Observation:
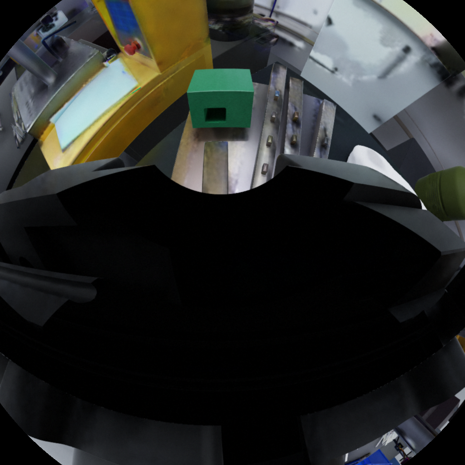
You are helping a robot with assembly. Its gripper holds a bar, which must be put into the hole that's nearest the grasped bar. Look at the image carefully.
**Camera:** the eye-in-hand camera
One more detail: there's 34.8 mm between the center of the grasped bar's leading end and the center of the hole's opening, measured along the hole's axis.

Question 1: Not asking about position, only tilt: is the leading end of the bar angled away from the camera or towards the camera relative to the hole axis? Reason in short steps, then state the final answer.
Leading end at [216, 146]
30 mm back along its center line: [215, 180]
If it were straight, that would be at [214, 175]
The difference has a component of 4.9 px away from the camera
At about 0.84 px/mm, that's 4.9 / 0.84 = 5.8 mm
Its back end leans asin(5.8 / 30) = 11° that way, so its leading end points towards the camera
Final answer: towards
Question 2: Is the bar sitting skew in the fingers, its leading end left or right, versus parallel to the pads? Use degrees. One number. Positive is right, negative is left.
0
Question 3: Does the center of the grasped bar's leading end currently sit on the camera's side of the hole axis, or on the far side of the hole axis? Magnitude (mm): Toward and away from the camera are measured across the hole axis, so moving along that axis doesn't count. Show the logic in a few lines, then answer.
Leading end at [216, 146], hole at [215, 115]
Gap along the axis ≈ 34.8 mm
Pushed straight in, it lands at [218, 121]
Its miss has a component of 5.2 px away from the camera
Scale that way ≈ 0.87 px/mm
Offset = 5.2 / 0.87 = 6.0 mm
Final answer: far side, 6.0 mm
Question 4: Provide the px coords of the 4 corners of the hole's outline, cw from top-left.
[203, 108], [226, 107], [226, 122], [205, 123]
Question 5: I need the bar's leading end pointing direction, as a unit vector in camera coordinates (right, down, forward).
[-0.01, -0.98, 0.18]
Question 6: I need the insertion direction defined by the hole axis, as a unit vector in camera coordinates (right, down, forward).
[0.00, -0.93, 0.37]
